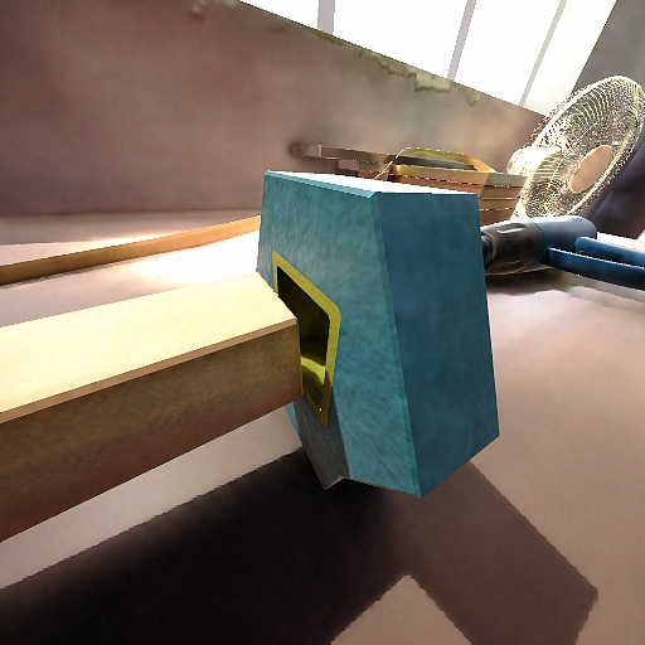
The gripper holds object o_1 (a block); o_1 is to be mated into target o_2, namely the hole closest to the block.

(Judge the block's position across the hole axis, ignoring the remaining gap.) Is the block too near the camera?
No
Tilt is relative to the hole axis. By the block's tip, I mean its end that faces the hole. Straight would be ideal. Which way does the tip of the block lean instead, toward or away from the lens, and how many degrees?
Toward the lens, 2°
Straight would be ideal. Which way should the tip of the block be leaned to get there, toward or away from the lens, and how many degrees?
Away from the lens, 2°
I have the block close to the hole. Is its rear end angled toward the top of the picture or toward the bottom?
Bottom
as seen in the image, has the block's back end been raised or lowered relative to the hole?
it's been lowered.
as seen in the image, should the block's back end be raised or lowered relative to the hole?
it should be raised.
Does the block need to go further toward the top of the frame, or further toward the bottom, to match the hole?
Further toward the bottom
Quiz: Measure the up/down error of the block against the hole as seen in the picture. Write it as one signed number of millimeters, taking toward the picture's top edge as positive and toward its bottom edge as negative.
+2.4 mm
